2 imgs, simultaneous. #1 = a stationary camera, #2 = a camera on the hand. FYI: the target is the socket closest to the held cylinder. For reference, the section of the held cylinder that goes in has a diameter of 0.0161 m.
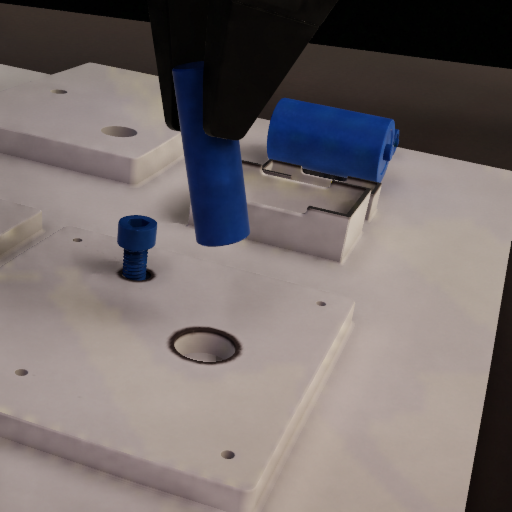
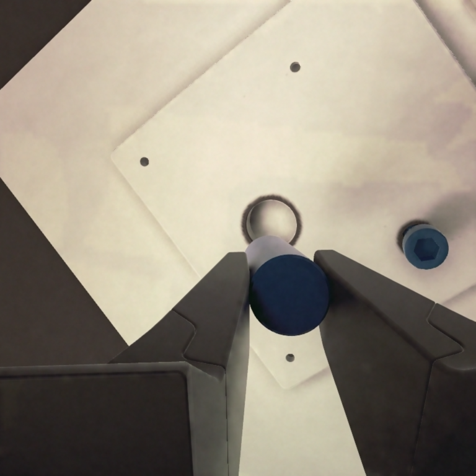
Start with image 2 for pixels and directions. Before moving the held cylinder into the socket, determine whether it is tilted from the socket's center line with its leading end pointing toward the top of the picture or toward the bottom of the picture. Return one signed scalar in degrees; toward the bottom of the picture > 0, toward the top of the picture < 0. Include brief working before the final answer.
Leading end at (269, 262)
30 mm back along its center line: (280, 279)
If it were straight, that would be at (253, 296)
The difference has a component of 17.8 px toward the top of the picture
At about 4.16 px/mm, that's 17.8 / 4.16 = 4.3 mm
Its tail end leans asin(4.3 / 30) = 8° that way, so its leading end points toward the bottom of the picture
Final answer: 8
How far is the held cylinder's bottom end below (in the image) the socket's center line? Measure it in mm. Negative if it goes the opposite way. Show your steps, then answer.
Leading end at (269, 262), socket at (271, 225)
Gap along the axis ≈ 32.1 mm
Pushed straight in, it lands at (280, 238)
Its miss has a component of 13.2 px toward the bottom of the picture
Scale that way ≈ 2.77 px/mm
Offset = 13.2 / 2.77 = 4.8 mm
Final answer: 4.8
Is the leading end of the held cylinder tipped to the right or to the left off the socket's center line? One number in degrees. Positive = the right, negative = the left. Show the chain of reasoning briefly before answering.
Leading end at (269, 262)
30 mm back along its center line: (280, 279)
If it were straight, that would be at (253, 296)
The difference has a component of 26.1 px to the right
At about 4.34 px/mm, that's 26.1 / 4.34 = 6.0 mm
Its tail end leans asin(6.0 / 30) = 12° that way, so its leading end points to the left
Final answer: -12
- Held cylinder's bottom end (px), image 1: (223, 238)
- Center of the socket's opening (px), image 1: (205, 344)
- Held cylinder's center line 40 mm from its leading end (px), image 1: (205, 98)
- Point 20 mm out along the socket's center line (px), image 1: (211, 284)
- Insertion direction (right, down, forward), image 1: [-0.12, 0.90, 0.41]
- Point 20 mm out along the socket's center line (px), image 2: (263, 237)
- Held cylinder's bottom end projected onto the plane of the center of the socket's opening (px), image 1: (212, 336)
